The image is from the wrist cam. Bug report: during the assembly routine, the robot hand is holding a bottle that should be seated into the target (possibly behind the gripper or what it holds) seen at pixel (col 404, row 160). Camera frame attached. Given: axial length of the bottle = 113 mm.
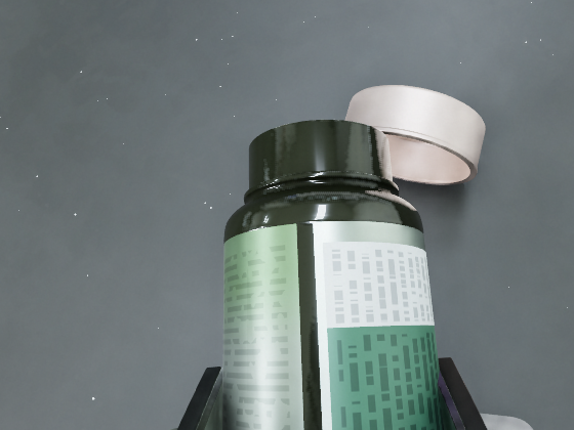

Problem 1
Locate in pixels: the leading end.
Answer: (318, 148)
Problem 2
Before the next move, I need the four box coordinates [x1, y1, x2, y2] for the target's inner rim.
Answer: [344, 133, 470, 183]
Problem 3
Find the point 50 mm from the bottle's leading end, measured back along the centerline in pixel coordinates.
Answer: (326, 296)
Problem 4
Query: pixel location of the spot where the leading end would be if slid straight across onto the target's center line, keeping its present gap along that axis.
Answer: (397, 187)
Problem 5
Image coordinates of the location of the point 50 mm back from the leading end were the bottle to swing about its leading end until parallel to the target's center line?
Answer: (275, 291)
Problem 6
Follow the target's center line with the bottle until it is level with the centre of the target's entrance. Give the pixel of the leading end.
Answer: (327, 120)
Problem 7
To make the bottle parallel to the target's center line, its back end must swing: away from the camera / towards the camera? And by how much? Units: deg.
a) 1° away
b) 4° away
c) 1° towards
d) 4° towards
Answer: b
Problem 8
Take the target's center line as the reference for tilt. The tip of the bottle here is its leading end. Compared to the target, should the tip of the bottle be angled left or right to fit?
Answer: Right.
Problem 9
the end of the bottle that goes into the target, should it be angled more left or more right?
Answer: right
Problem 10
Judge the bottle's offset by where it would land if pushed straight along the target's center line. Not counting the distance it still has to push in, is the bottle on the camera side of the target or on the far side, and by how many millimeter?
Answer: On the camera side, 21.0 mm.
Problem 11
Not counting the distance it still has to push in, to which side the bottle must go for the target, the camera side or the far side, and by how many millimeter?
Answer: To the far side, 21.0 mm.
